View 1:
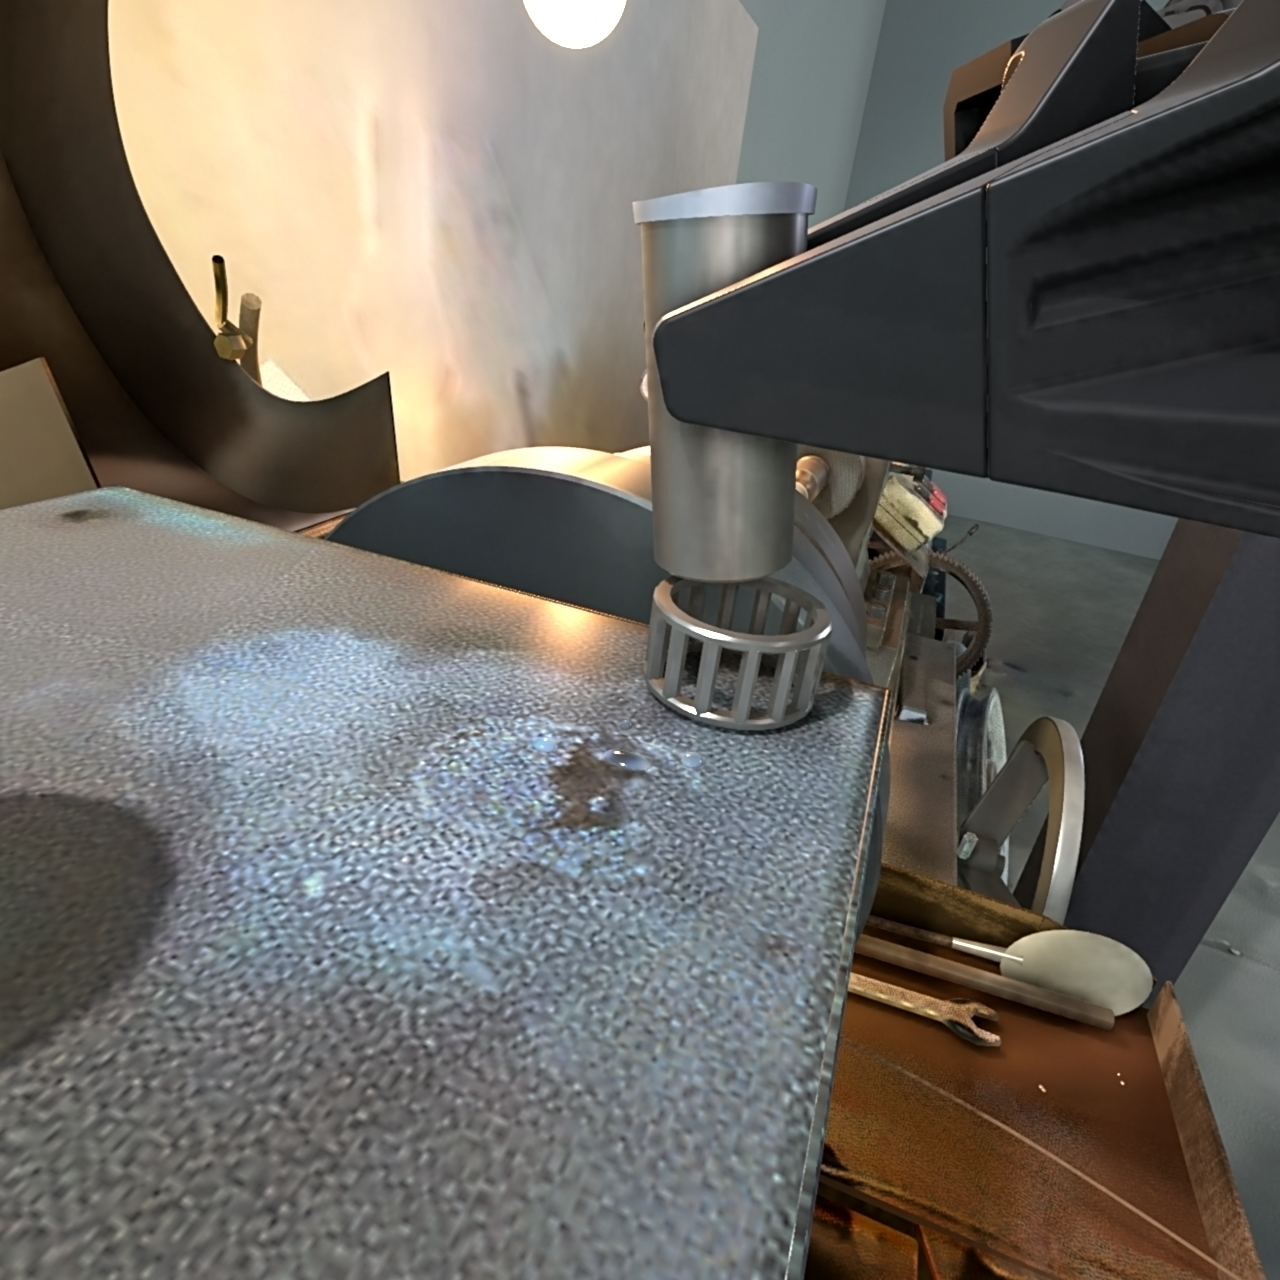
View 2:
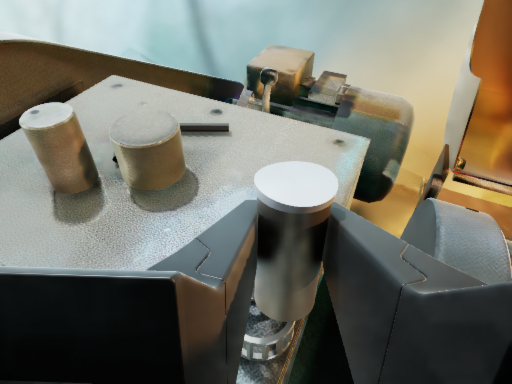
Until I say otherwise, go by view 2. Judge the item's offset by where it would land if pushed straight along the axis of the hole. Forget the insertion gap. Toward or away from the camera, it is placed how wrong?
Too far away from the camera
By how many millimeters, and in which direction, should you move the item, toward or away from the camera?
3.0 mm toward the camera
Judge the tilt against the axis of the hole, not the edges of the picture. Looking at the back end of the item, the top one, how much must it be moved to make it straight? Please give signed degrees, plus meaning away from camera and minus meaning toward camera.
-9.2°
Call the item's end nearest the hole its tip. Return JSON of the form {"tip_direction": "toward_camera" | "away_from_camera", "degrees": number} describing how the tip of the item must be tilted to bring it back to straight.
{"tip_direction": "away_from_camera", "degrees": 9.2}
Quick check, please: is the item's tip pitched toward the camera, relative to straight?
Yes
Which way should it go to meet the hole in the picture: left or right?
Left
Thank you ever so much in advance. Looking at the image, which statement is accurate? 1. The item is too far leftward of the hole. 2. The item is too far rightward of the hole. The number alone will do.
2
